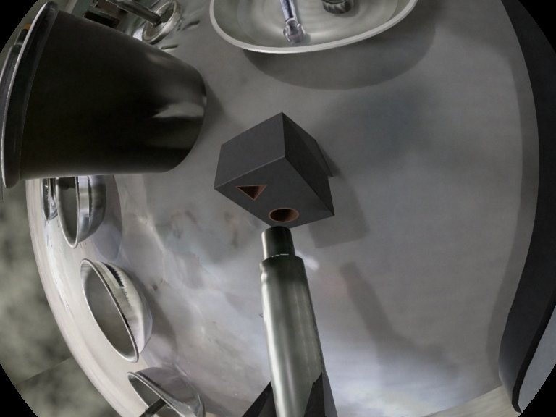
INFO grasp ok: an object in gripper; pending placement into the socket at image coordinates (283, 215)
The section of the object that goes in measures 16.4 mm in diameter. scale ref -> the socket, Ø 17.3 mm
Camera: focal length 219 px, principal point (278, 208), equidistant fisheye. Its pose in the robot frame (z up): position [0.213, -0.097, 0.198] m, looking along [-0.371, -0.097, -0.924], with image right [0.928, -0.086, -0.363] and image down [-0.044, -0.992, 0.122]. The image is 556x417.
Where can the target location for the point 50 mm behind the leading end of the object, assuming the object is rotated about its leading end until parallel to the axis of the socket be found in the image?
(278, 329)

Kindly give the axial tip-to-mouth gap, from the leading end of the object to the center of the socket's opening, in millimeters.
19 mm

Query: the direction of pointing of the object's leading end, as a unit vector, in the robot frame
[-0.33, 0.68, -0.65]

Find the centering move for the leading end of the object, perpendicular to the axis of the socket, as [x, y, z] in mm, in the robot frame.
[0.5, -7.4, -10.9]

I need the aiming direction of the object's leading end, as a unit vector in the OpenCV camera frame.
[-0.13, -0.74, 0.66]

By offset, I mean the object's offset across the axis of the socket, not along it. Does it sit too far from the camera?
No.

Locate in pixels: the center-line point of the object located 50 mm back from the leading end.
(290, 326)

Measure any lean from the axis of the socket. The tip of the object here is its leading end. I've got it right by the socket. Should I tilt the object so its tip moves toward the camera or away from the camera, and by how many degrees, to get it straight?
Tip toward the camera, 11°

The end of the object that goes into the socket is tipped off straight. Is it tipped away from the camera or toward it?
away

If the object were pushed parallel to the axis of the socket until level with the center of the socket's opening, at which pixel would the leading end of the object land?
(275, 205)

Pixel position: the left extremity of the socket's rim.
(270, 215)

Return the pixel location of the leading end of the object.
(276, 235)

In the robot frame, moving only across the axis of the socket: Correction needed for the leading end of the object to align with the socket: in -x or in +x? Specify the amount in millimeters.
0 mm

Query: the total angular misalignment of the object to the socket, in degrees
13°
